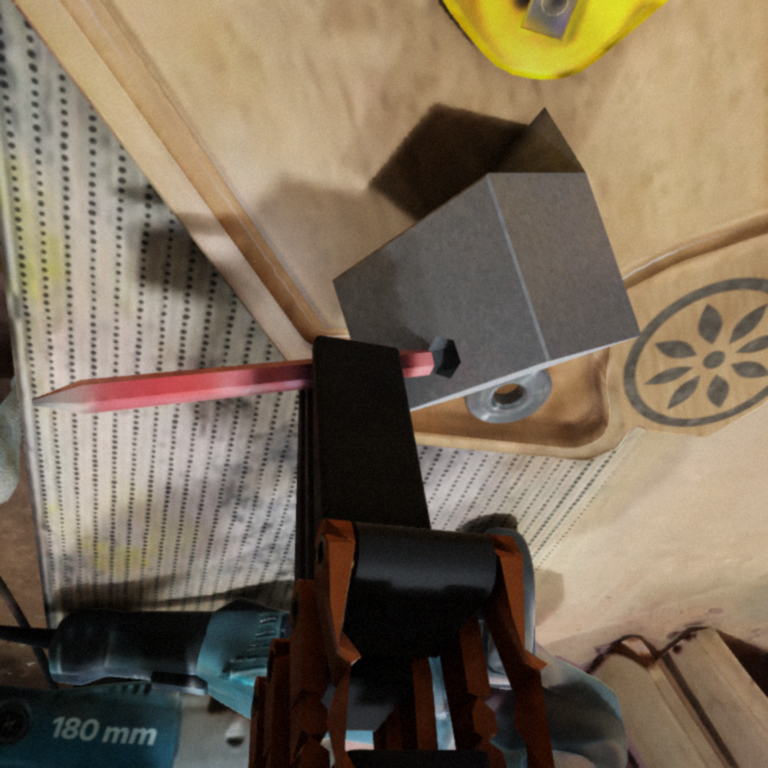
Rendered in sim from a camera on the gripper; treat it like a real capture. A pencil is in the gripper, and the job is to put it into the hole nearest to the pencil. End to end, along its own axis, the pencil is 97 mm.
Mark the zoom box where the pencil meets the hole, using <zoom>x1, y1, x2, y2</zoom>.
<zoom>380, 300, 480, 400</zoom>
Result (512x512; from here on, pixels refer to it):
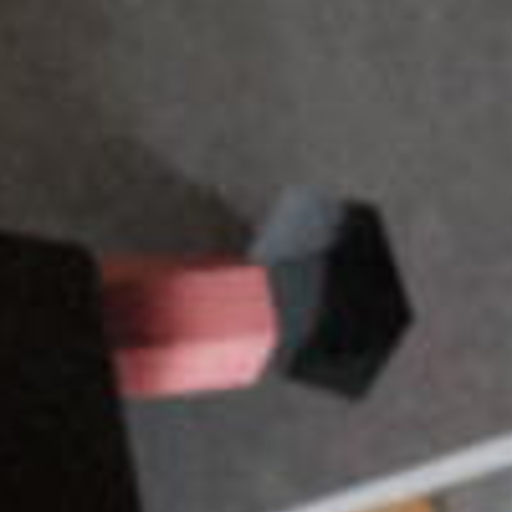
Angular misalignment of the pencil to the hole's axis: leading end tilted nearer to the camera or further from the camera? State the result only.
nearer
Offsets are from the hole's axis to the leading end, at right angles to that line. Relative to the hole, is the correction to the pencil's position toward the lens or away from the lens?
Toward the lens
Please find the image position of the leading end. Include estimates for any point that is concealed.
[239, 315]
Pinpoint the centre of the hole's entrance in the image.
[325, 292]
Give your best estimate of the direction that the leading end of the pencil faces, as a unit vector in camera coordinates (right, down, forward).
[0.88, -0.10, 0.47]
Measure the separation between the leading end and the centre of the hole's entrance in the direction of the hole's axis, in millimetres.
2.2
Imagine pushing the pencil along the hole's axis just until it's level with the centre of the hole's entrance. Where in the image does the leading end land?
[269, 308]
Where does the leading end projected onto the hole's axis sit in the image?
[295, 299]
